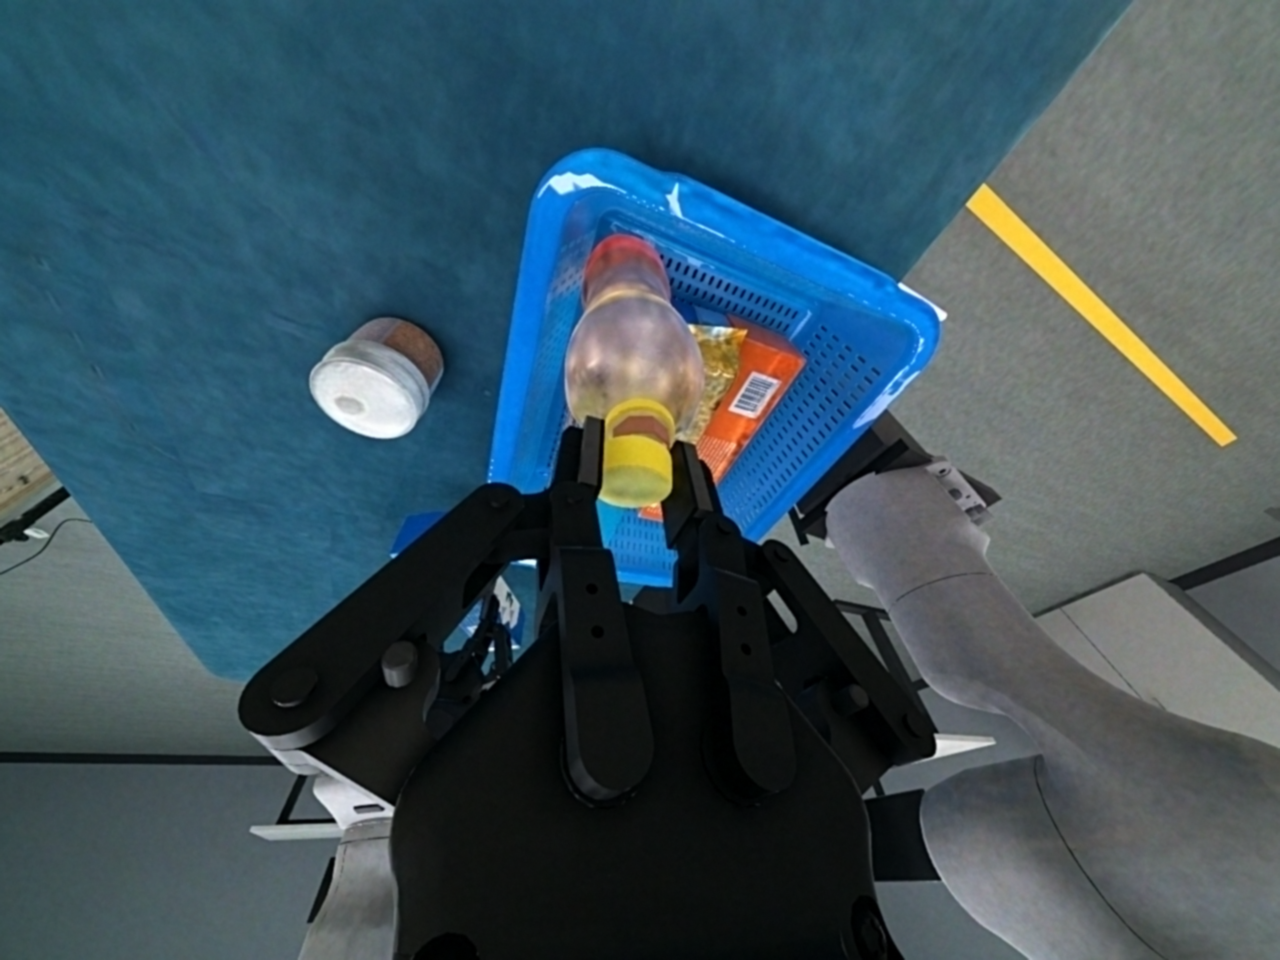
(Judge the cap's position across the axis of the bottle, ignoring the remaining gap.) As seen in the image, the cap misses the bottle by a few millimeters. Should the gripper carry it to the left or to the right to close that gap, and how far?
To the right, 3.6 mm
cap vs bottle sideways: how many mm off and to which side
3.6 mm, left
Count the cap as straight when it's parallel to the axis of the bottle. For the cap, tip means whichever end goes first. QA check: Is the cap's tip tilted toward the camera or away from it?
The tip is tilted 12.7° toward the camera.
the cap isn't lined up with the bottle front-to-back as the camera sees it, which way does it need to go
back, away from the camera
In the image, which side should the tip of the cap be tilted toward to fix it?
Left
